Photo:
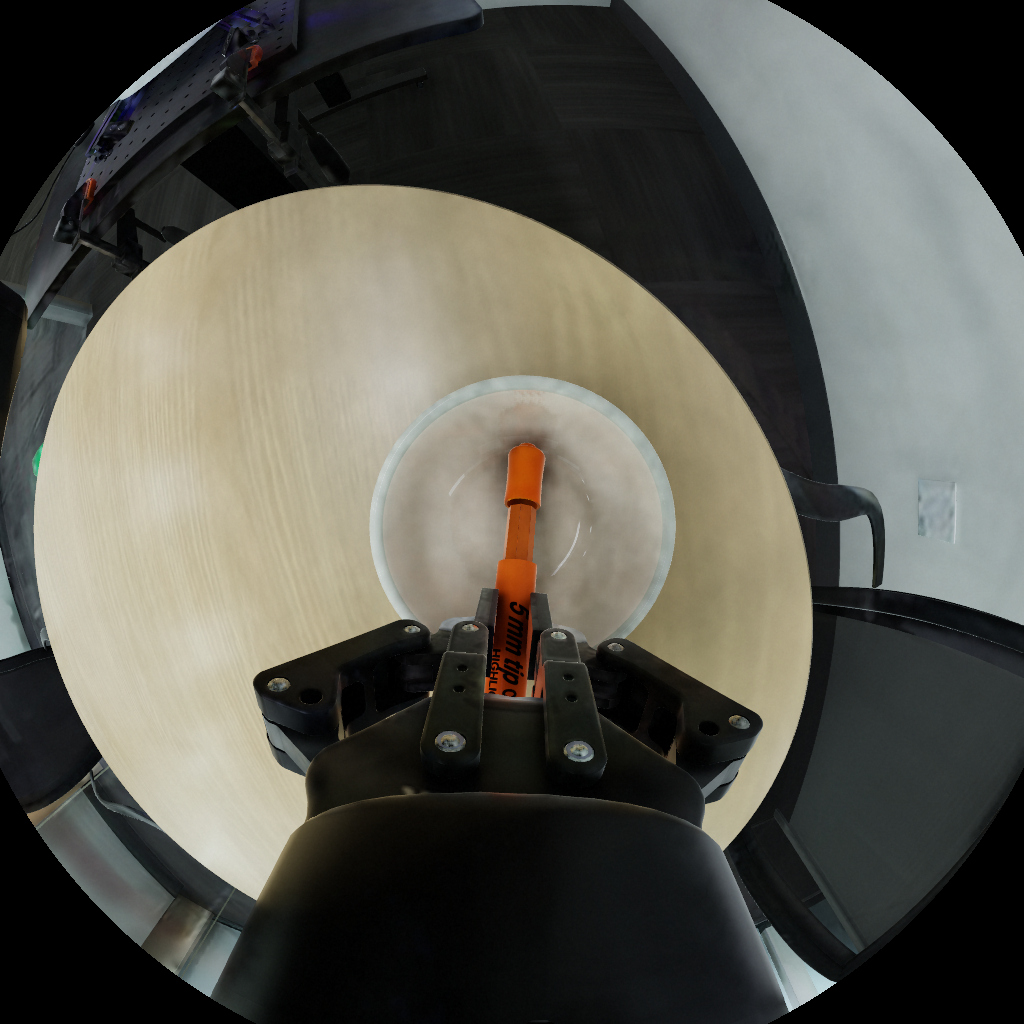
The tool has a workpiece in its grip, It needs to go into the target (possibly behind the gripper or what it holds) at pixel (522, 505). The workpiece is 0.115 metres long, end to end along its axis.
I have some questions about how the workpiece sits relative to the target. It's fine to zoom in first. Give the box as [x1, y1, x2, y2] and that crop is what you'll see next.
[470, 470, 600, 600]
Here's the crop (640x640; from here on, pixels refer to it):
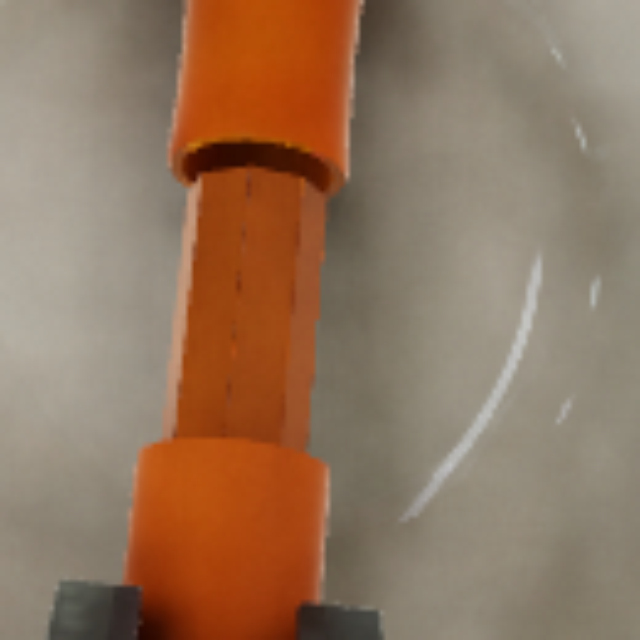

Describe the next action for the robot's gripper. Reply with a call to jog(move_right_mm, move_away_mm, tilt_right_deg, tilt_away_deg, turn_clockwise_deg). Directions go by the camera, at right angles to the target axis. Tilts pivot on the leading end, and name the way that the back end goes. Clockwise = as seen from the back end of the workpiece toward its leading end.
jog(-0.3, 0.2, 0, 0, 0)
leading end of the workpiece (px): (257, 195)
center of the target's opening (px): (257, 172)
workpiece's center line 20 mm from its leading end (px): (239, 392)
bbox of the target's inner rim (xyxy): [181, 140, 333, 203]
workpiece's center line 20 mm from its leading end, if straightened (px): (238, 393)
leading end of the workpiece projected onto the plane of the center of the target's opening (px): (259, 172)
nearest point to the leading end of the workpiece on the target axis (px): (254, 196)
